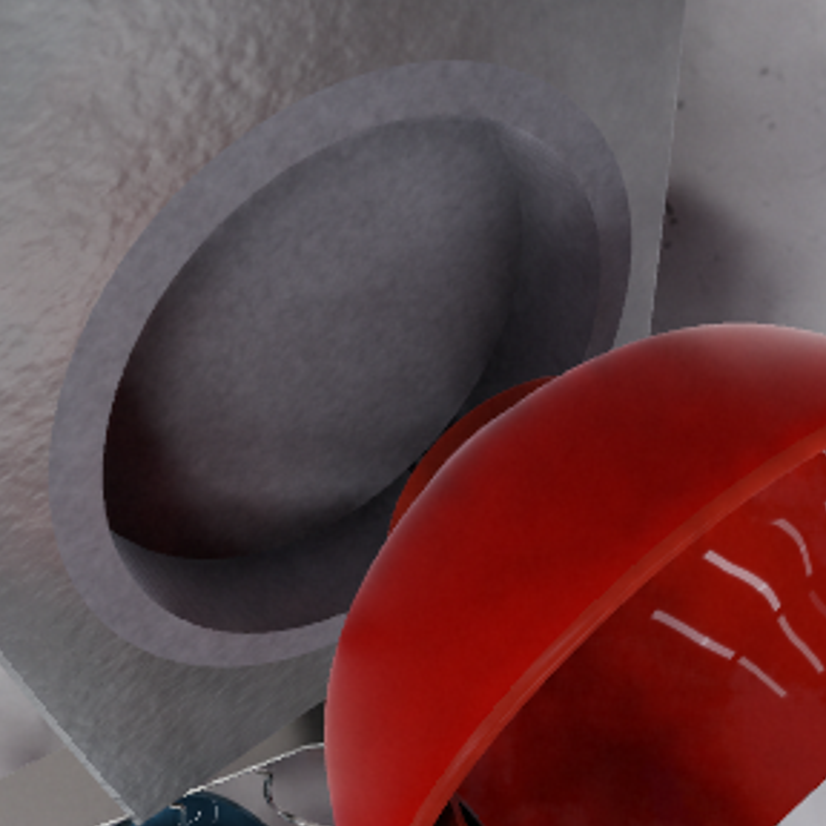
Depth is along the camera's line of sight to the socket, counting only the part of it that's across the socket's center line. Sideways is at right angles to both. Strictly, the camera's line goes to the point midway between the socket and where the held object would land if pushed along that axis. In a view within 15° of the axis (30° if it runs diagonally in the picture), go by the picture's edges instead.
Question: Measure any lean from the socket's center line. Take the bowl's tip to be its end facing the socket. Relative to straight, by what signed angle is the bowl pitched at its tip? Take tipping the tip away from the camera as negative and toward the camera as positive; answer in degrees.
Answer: -8°

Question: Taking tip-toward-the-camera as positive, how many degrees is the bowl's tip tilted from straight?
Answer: -8 degrees

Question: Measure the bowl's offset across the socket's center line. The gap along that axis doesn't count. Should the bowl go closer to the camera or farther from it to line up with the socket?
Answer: Closer

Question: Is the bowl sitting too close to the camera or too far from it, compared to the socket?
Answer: Too far
